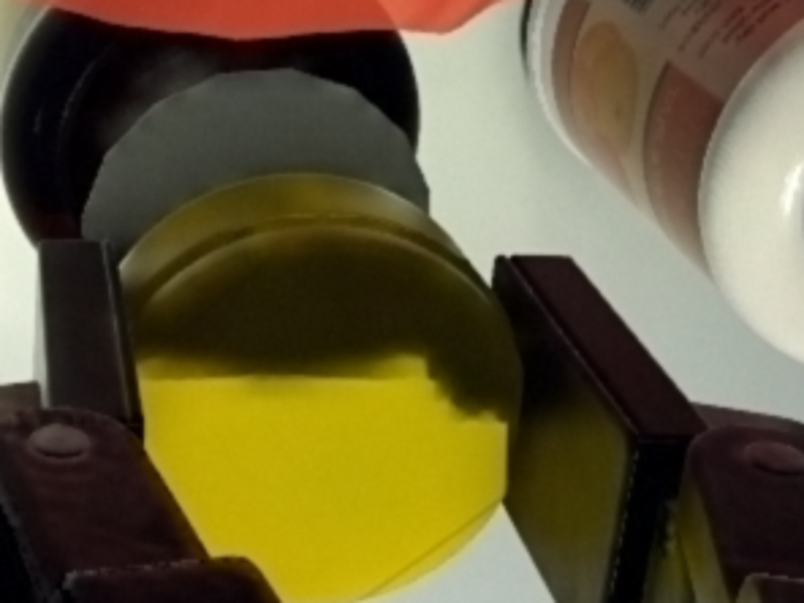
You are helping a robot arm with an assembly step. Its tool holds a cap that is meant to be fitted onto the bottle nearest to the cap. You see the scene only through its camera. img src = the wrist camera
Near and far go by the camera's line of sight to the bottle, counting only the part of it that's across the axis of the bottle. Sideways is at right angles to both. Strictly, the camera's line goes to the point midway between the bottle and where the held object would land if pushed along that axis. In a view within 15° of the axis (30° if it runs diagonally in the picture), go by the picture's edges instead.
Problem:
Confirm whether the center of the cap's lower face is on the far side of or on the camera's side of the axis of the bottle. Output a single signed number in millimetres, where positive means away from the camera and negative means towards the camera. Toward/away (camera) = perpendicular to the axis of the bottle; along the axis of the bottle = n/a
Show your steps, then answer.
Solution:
Leading end at [288, 355], bottle at [256, 236]
Gap along the axis ≈ 8.1 mm
Pushed straight on, it lands at [271, 318]
Its miss has a component of 81.7 px away from the camera
Scale that way ≈ 8.64 px/mm
Offset = 81.7 / 8.64 = 9.5 mm
Answer: 9.5

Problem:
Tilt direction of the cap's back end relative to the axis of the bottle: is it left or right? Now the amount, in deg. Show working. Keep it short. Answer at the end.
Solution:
Leading end at [288, 355]
10 mm back along its center line: [306, 407]
If it were straight, that would be at [311, 406]
The difference has a component of 4.7 px left
At about 10.68 px/mm, that's 4.7 / 10.68 = 0.4 mm
Its back end leans asin(0.4 / 10) = 2° that way, so its leading end points right
Answer: left, 2 degrees

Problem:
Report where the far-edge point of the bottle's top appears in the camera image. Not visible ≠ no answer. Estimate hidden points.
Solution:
[320, 375]

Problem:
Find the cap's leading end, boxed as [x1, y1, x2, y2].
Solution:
[89, 172, 488, 524]

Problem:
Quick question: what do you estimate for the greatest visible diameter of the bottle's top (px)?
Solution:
355 px

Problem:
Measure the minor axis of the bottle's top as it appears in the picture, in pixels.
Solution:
313 px
